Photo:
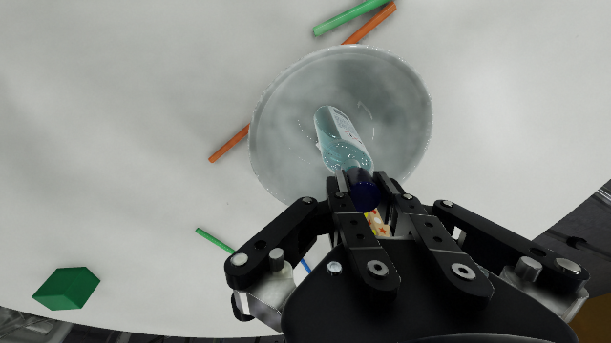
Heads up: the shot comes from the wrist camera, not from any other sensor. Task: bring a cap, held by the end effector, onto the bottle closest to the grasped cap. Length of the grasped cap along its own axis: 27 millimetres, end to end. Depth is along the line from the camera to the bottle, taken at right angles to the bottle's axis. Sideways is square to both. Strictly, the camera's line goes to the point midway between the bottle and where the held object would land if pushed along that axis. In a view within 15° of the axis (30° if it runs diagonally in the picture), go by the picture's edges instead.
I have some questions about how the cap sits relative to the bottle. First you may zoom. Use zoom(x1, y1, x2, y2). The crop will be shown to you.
zoom(320, 130, 420, 230)
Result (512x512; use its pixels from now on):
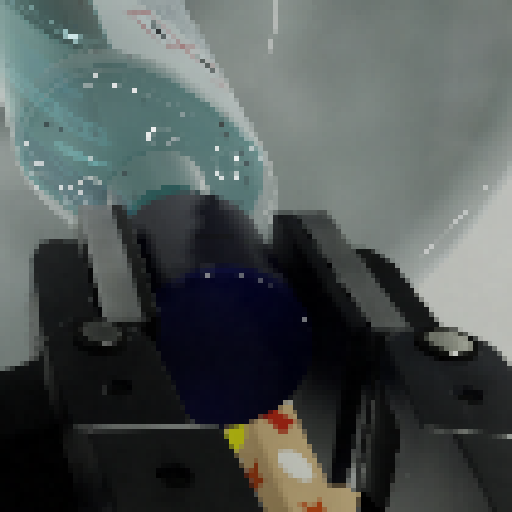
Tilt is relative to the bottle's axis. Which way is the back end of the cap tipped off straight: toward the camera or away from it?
The back end is tipped toward the camera.
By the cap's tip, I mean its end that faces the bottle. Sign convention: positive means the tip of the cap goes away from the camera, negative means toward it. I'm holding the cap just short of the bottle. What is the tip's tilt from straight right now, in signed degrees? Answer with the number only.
13
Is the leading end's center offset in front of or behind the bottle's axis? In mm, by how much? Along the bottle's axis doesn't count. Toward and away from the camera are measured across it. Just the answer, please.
Behind, 4.4 mm
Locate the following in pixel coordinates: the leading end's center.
(184,263)
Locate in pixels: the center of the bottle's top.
(156,191)
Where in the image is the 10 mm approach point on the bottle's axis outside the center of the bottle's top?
(170,228)
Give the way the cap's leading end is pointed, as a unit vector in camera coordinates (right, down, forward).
[0.03, -0.40, 0.92]
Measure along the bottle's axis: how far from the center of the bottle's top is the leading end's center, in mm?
13.5 mm
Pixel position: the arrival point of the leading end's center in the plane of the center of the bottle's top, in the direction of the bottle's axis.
(163,211)
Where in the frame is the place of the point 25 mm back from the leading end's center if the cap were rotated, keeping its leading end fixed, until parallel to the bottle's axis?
(230,380)
